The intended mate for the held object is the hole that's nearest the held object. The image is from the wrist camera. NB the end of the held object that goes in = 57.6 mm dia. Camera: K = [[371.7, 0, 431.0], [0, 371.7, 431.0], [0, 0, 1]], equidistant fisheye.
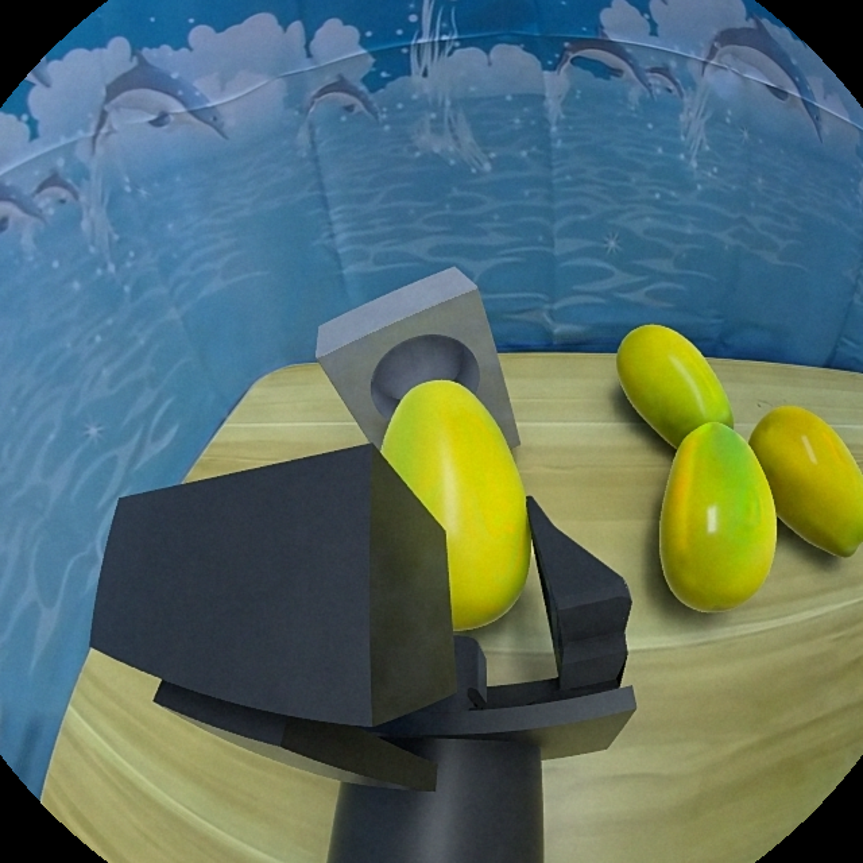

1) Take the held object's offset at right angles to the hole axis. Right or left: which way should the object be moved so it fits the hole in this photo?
left
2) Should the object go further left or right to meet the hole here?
left
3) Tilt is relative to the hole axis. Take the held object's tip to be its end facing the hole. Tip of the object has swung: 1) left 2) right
2
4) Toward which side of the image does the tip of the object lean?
Right
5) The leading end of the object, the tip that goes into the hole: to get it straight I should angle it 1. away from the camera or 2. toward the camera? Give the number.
1
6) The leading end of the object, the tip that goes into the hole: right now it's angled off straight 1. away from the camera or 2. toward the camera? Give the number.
2
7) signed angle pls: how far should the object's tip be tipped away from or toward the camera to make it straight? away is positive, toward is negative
+20°
